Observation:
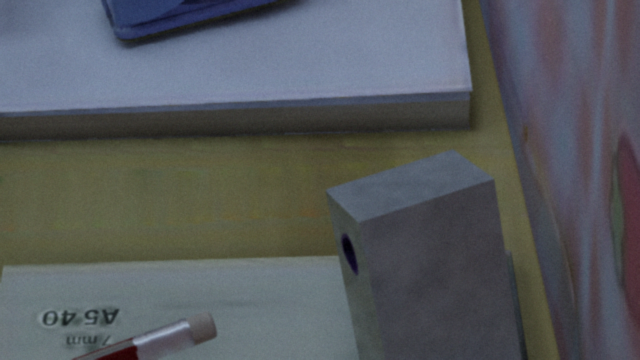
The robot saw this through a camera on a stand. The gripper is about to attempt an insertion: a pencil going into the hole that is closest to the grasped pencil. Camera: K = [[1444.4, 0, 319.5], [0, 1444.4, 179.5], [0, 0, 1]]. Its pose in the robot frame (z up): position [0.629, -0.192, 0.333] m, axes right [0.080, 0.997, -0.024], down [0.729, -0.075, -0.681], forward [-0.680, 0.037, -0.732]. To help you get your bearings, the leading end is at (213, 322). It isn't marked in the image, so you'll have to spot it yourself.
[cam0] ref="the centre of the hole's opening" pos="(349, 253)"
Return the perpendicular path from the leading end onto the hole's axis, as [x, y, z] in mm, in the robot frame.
[0.0, 0.0, 8.9]
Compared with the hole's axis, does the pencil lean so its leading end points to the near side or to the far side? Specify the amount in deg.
1 degree to the near side
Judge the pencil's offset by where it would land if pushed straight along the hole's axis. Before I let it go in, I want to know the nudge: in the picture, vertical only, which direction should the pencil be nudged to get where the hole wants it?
Up
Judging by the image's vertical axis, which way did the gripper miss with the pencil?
Down
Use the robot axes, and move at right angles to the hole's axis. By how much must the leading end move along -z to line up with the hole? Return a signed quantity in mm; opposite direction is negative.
-8.9
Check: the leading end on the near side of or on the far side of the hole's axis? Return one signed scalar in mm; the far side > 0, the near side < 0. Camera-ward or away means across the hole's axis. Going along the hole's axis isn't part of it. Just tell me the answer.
7.0
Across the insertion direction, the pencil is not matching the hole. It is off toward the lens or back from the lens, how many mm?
Back from the lens, 7.0 mm.
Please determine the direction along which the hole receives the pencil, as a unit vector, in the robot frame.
[-0.30, 0.95, 0.00]
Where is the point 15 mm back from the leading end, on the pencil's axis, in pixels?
(152, 344)
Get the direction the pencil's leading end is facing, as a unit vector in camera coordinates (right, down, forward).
[0.92, -0.32, 0.23]
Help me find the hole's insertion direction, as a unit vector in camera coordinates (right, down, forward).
[0.93, -0.29, 0.24]
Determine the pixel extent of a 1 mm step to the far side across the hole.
1.0
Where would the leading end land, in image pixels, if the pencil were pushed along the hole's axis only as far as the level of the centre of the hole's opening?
(350, 277)
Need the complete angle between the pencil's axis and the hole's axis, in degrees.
2
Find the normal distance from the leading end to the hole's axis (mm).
8.9
